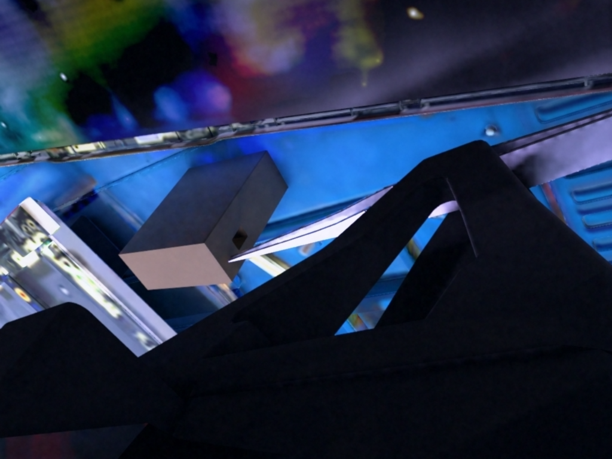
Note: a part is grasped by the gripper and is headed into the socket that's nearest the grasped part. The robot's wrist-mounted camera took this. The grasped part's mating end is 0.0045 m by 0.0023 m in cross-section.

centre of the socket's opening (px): x=239, y=237
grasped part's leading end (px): x=230, y=259
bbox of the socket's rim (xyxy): [231, 225, 248, 250]
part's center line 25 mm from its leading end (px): x=299, y=236
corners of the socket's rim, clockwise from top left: x=241, y=225, x=248, y=235, x=238, y=250, x=231, y=240
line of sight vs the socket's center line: 51°
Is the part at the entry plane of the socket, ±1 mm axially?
yes
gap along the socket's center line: 0 mm
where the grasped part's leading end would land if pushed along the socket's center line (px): x=229, y=259
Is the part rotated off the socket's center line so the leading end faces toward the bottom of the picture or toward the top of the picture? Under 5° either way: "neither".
down
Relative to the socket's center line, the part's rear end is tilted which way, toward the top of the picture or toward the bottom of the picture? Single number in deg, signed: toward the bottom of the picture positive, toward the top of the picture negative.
-9
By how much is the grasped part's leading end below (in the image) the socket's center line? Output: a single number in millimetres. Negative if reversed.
6
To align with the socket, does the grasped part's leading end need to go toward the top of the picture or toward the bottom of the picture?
up
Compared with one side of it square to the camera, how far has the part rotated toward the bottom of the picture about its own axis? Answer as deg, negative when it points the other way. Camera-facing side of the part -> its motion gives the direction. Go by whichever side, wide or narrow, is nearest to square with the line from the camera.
30
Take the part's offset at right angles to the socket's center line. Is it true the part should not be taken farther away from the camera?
No
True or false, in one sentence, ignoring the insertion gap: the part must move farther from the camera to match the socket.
True, it must move farther from the camera.
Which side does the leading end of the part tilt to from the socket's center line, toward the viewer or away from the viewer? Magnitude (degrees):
3° away
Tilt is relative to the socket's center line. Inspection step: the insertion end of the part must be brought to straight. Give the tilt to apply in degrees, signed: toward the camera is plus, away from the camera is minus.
3°
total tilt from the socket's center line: 9°
